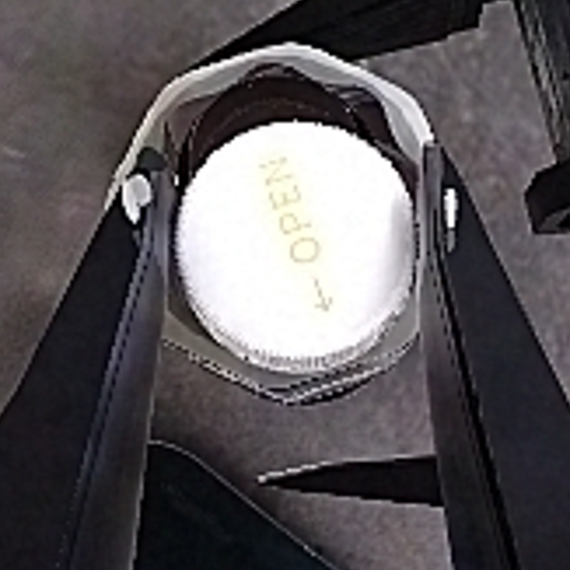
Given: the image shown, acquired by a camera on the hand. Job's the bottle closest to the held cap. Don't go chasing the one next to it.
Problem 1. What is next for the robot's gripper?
Swing the held cap's top 4° toward the bottom of the picture, pivoting on its lower end. Move the held cap 3.4 mm to the left and 14.7 mm toward the top of the picture. Then guide it straight on.
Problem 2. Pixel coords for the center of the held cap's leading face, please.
(298, 261)
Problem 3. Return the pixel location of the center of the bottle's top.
(275, 158)
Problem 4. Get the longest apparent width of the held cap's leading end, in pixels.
225
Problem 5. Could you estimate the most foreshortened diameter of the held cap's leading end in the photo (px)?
218
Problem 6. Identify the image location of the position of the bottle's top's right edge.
(365, 159)
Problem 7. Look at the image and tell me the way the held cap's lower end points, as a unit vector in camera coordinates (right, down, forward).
[-0.04, 0.39, 0.92]
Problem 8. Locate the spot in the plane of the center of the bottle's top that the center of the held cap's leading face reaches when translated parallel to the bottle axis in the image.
(298, 264)
